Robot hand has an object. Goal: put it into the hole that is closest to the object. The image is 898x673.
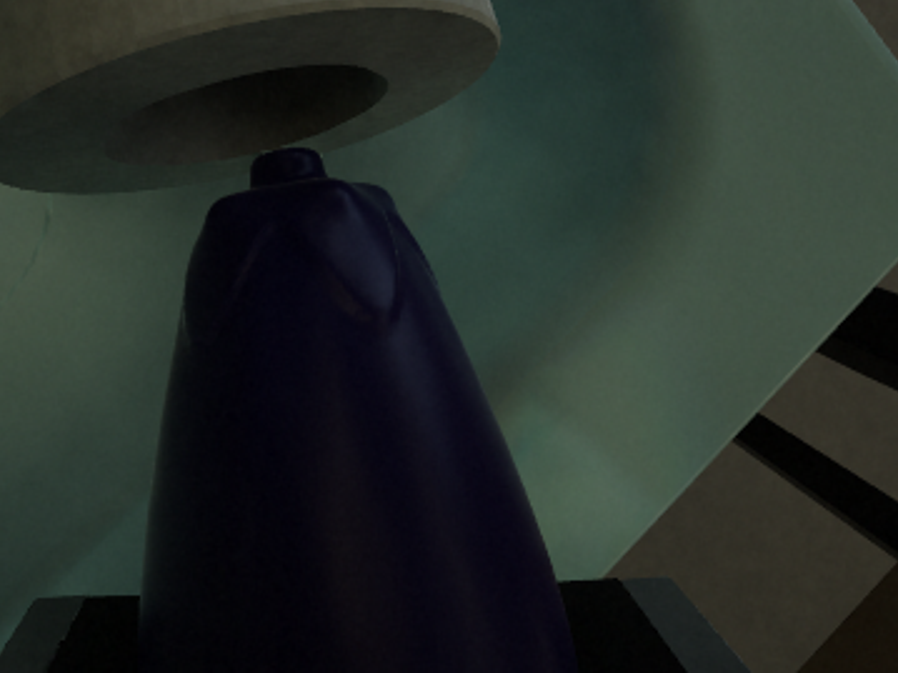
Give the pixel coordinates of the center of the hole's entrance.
[247, 121]

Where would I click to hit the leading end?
[284, 150]

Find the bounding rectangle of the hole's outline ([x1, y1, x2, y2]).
[101, 64, 388, 166]

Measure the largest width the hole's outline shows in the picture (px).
293

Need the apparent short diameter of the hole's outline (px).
78

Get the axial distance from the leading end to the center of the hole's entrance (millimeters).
3.8

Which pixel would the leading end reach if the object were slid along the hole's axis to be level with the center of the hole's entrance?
[275, 114]

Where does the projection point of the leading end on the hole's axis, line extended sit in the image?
[255, 157]

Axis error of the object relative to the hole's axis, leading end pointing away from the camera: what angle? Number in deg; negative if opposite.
-2

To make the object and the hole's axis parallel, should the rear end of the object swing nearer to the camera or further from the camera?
Nearer

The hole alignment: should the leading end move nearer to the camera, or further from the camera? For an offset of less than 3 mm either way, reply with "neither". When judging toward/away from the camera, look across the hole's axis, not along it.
neither

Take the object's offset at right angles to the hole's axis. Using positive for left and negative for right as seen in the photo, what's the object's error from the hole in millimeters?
-2.9 mm

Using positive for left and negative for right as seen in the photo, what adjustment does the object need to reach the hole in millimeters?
+2.9 mm

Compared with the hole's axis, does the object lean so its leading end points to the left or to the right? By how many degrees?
5° right

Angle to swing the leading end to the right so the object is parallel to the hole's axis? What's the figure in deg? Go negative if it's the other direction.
-5
